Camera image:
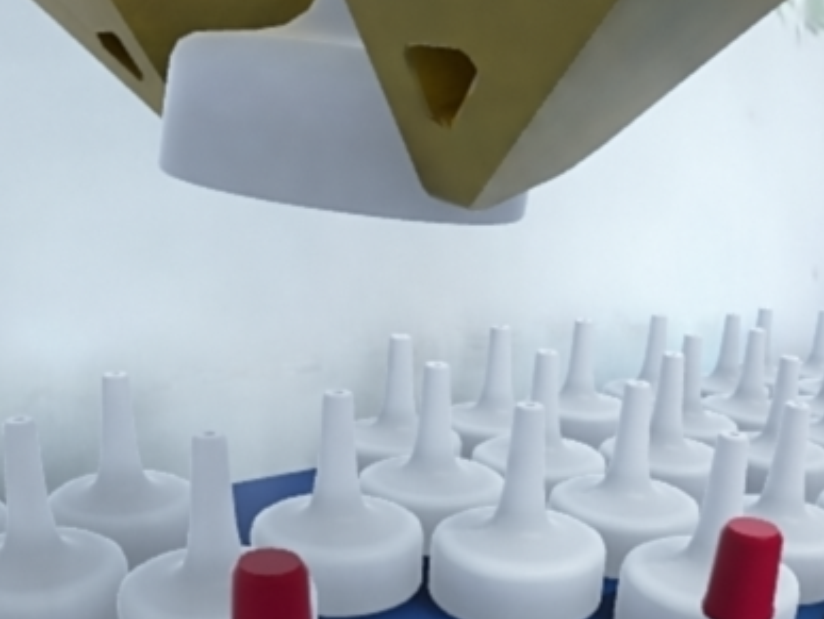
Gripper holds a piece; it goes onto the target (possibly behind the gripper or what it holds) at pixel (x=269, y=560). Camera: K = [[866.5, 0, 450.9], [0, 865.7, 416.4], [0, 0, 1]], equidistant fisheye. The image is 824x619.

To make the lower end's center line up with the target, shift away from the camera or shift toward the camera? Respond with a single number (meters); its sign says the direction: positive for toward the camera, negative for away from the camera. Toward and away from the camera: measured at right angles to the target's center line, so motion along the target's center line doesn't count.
0.005

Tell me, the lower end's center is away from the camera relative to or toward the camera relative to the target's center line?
Away

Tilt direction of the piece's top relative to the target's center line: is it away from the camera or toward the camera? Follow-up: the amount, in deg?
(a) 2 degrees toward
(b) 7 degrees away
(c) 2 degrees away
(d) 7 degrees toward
d

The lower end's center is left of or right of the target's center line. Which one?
Right

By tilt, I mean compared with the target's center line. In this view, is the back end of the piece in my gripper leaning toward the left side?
No
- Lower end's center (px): (341, 184)
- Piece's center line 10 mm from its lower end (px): (360, 71)
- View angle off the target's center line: 65 degrees
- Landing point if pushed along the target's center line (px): (335, 536)
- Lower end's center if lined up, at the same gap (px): (268, 183)
